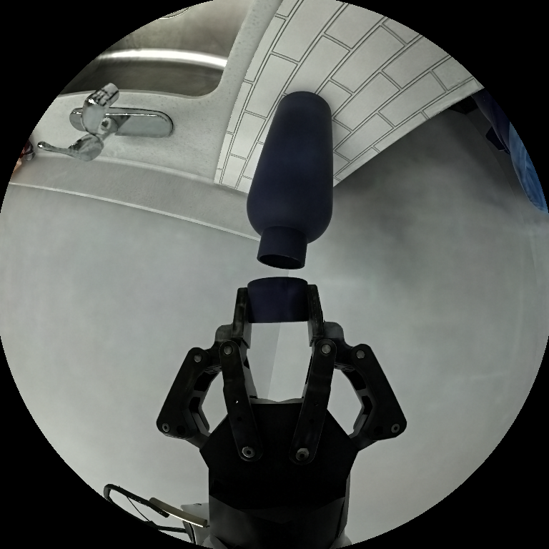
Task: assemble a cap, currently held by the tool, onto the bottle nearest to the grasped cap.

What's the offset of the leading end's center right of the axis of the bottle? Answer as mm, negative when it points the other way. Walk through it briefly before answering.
Leading end at (277, 283), bottle at (280, 262)
Gap along the axis ≈ 17.4 mm
Pushed straight on, it lands at (281, 260)
Its miss has a component of 0.4 px right
Scale that way ≈ 1.35 px/mm
Offset = 0.4 / 1.35 = 0.3 mm
So: 0.3

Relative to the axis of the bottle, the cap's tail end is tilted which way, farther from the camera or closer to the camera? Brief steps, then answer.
If it were straight, the cap would be seen about 80° from end-on
It's seen about 78° from end-on
Its tail end leans 80 - 78 = 2° closer to the camera, so its leading end points farther from the camera
So: Closer

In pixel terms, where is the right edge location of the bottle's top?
(304, 266)

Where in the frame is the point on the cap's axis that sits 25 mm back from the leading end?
(278, 319)

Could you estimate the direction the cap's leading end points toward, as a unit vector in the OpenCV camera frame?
[-0.03, -0.97, 0.26]

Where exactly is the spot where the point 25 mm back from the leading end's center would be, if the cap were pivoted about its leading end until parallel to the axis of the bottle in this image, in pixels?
(271, 318)
